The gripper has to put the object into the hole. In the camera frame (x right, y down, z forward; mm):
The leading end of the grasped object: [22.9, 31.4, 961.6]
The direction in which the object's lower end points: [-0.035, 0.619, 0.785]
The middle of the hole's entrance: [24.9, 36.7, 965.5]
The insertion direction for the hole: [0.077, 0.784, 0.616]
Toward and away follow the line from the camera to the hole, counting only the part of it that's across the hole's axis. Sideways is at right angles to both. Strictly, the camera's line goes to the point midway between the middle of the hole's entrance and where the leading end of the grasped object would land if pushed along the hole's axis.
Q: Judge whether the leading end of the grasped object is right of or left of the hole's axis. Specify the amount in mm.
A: Left, 2 mm
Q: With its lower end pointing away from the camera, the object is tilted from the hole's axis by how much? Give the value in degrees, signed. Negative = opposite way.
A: 14
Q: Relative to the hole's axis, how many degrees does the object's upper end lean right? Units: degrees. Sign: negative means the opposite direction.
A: 6
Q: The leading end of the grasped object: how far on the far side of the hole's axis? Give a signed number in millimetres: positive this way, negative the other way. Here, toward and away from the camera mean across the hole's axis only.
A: 0
